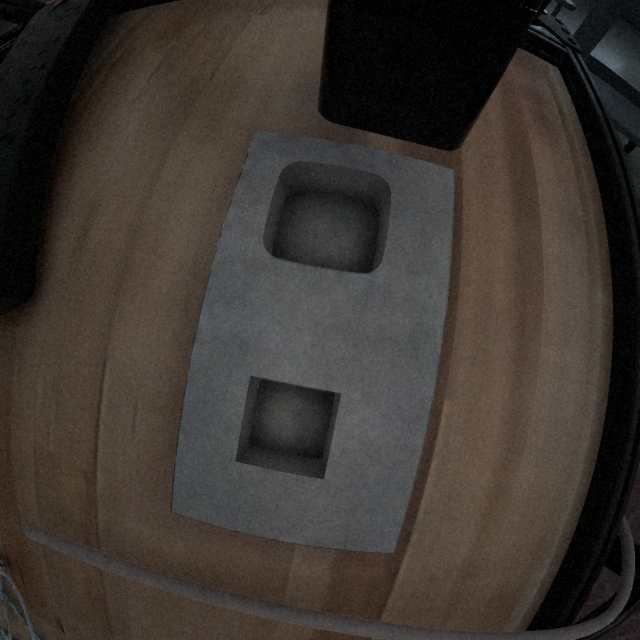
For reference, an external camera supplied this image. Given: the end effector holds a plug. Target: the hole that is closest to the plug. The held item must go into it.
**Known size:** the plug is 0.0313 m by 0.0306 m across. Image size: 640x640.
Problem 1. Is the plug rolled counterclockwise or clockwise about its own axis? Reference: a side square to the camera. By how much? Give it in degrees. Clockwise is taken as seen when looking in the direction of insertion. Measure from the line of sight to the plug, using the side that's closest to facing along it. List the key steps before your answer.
Across its lower end, its midline runs from (322, 85) to (458, 118)
Square to the camera, that would run from (324, 81) to (459, 123)
So it's rolled about 7° counterclockwise
Answer: 7° counterclockwise
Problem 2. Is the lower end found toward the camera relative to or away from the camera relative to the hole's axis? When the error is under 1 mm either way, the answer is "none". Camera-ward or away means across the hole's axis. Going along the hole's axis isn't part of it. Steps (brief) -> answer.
Lower end at (392, 99), hole at (329, 212)
Gap along the axis ≈ 30.4 mm
Pushed straight in, it lands at (371, 171)
Its miss has a component of 49.2 px away from the camera
Scale that way ≈ 2.87 px/mm
Offset = 49.2 / 2.87 = 17.1 mm
Answer: Away
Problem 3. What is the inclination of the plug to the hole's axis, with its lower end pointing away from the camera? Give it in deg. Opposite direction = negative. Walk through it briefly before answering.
Lower end at (392, 99)
20 mm back along its center line: (416, 22)
If it were straight, that would be at (414, 27)
The difference has a component of 6.6 px away from the camera
At about 2.14 px/mm, that's 6.6 / 2.14 = 3.1 mm
Its tail end leans asin(3.1 / 20) = 9° that way, so its lower end points toward the camera
Answer: -9
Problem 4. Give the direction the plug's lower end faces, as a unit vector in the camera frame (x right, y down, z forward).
[-0.08, 0.28, 0.96]
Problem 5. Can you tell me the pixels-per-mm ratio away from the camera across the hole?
3.1
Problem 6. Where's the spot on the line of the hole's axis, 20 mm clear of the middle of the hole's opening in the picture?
(334, 172)
